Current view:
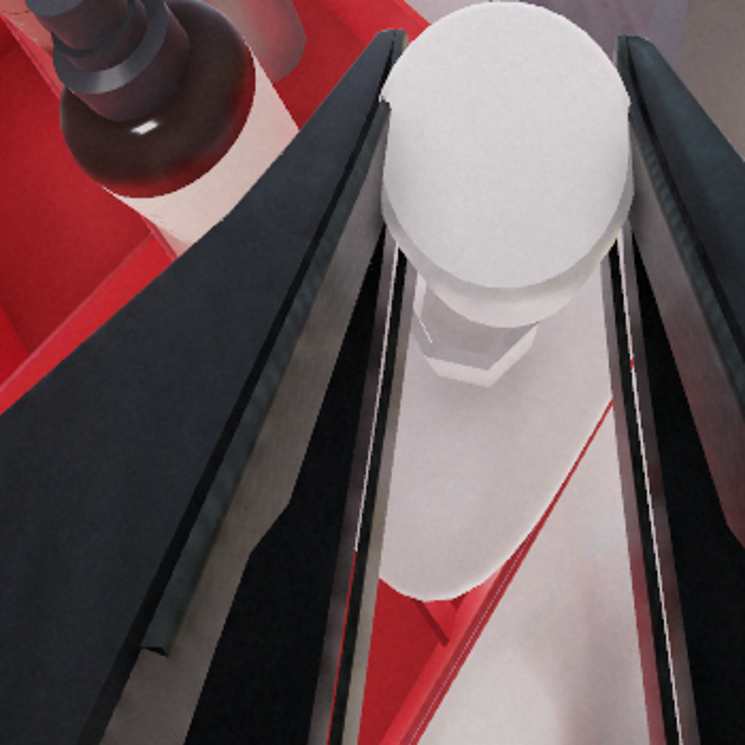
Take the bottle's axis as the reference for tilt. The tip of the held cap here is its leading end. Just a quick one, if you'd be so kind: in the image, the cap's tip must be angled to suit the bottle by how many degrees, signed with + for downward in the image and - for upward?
+4°

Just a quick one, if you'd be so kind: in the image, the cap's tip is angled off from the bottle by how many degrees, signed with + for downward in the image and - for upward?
-4°

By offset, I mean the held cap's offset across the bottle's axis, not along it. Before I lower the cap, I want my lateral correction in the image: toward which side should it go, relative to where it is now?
The left.

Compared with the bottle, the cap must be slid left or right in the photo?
Left

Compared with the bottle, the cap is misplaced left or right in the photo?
Right

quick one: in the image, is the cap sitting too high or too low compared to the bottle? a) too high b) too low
a

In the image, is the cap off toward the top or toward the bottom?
Top

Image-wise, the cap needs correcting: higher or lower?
Lower
